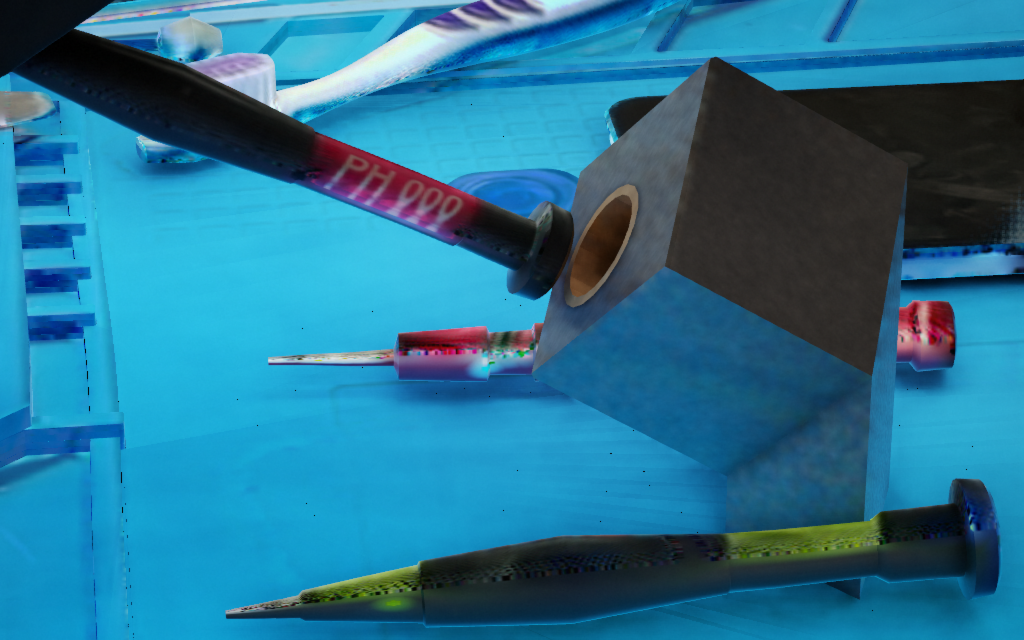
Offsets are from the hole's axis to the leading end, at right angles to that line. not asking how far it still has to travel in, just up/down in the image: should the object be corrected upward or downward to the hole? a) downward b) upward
b

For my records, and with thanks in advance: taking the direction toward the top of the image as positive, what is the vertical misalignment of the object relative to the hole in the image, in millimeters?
-4.7 mm

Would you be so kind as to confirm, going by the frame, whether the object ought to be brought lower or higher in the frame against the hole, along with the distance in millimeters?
Higher, 4.7 mm

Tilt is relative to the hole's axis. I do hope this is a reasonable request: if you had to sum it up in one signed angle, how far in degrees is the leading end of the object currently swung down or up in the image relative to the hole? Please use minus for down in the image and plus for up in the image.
+5°

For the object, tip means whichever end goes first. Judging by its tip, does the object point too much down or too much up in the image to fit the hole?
up

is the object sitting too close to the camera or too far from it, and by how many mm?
too far from the camera, 7.2 mm
